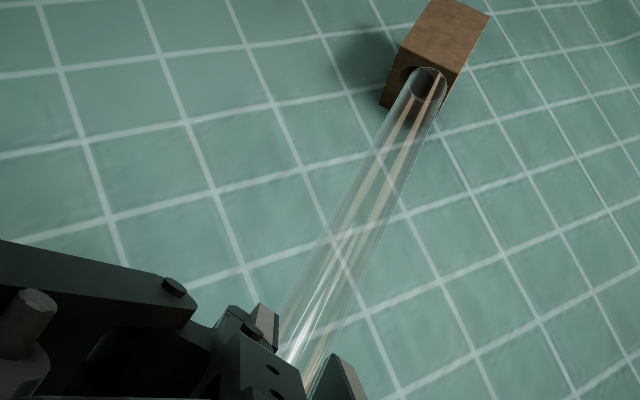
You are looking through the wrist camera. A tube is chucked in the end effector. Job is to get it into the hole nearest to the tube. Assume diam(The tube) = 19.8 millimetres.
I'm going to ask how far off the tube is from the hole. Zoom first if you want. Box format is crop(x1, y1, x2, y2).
crop(290, 0, 500, 210)
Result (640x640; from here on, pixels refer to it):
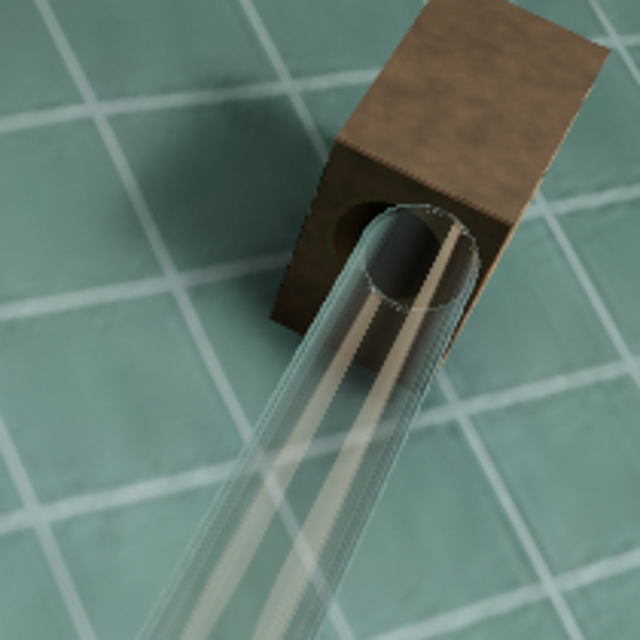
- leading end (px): (418,259)
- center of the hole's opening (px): (387,250)
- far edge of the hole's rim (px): (365,288)
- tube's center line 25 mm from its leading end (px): (380,335)
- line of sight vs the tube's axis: 30°
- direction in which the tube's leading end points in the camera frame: [0.37, -0.61, 0.70]
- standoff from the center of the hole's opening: 14 mm
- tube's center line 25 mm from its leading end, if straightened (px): (360,357)
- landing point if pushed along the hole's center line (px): (449,206)
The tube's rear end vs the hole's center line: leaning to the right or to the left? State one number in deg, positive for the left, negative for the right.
-2
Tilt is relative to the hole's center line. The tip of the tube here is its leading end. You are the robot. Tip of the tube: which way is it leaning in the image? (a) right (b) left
b
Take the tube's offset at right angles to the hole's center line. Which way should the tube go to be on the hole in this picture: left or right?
left
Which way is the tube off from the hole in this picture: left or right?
right
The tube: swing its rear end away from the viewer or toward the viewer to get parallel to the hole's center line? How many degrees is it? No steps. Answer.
13° away
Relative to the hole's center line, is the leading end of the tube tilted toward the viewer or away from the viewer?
away
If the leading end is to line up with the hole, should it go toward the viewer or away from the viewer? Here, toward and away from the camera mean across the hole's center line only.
away
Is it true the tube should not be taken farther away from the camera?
No
